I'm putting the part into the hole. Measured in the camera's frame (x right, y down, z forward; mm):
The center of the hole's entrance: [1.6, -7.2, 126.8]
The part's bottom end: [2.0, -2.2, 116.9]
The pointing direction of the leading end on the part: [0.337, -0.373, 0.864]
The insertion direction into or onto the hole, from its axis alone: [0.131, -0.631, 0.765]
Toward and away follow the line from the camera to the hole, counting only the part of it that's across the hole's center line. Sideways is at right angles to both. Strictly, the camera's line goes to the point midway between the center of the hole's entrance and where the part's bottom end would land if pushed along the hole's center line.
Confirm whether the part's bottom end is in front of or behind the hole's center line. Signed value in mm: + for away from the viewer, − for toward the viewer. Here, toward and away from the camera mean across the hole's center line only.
-3
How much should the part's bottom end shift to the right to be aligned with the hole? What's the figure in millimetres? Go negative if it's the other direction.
-1
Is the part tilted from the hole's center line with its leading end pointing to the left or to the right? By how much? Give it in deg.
15° right
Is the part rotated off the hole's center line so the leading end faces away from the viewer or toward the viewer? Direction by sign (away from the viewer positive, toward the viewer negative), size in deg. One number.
14
